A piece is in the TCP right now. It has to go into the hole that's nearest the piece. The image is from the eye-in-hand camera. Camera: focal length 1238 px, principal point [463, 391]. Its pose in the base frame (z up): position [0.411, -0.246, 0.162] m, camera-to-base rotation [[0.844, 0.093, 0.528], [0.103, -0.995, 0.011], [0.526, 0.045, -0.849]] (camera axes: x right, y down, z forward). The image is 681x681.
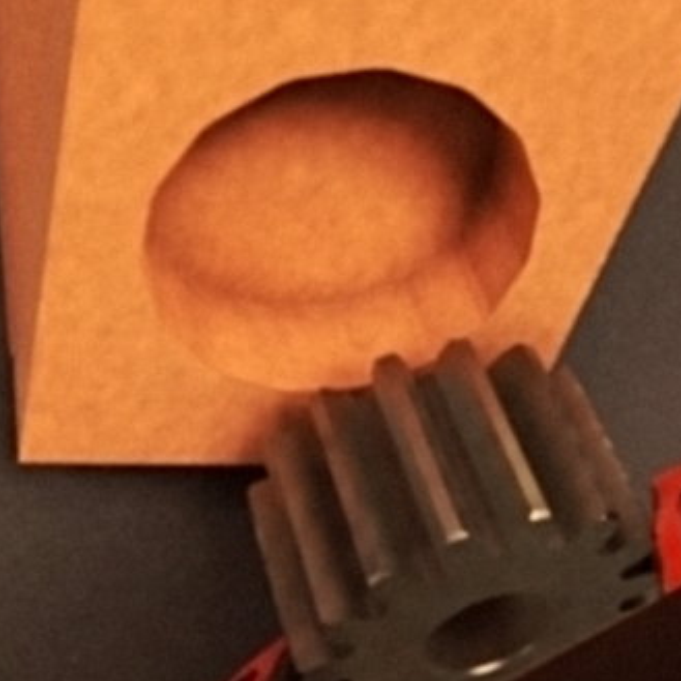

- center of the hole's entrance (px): [347, 247]
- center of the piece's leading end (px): [421, 461]
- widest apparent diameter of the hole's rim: 405 px
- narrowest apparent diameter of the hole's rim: 311 px
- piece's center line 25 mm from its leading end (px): [489, 634]
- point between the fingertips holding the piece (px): [477, 563]
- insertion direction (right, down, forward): [-0.27, -0.70, 0.66]
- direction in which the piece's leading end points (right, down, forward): [-0.32, -0.72, 0.62]
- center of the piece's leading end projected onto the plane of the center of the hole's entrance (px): [406, 419]

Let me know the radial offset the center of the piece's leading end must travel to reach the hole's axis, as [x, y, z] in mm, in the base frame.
[-18.1, 18.0, 15.4]

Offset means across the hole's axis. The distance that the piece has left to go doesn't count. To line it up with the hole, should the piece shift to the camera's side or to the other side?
the camera's side

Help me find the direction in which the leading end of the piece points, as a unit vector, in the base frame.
[-0.01, 0.69, -0.72]

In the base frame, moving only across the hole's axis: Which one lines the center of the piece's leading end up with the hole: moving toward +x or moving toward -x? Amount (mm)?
-x, 18.1 mm

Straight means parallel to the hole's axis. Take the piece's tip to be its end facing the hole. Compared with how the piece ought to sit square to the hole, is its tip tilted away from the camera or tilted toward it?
Toward it

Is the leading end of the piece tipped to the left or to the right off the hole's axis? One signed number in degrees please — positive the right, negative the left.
-2

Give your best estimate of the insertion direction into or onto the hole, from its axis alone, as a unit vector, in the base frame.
[0.05, 0.68, -0.73]
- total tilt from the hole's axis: 4 deg
